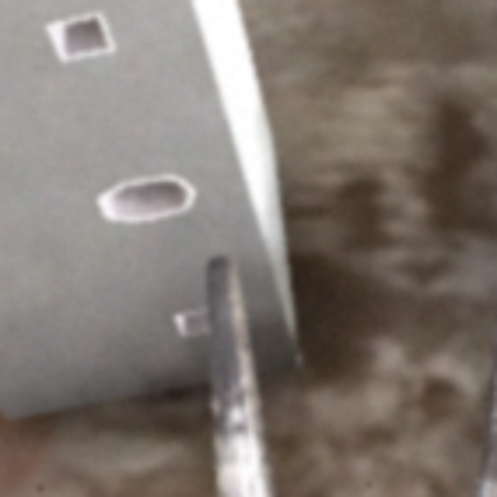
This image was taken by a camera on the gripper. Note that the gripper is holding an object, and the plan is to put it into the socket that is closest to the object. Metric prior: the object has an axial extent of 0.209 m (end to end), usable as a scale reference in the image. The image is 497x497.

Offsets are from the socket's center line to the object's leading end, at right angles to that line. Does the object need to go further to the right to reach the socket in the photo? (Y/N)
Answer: N
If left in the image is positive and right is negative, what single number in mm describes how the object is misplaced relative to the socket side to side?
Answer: -8.5 mm
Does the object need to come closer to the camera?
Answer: No.
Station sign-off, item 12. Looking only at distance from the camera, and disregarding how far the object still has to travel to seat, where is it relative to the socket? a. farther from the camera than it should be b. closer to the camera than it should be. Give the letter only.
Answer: b
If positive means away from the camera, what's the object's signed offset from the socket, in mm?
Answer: -2.9 mm
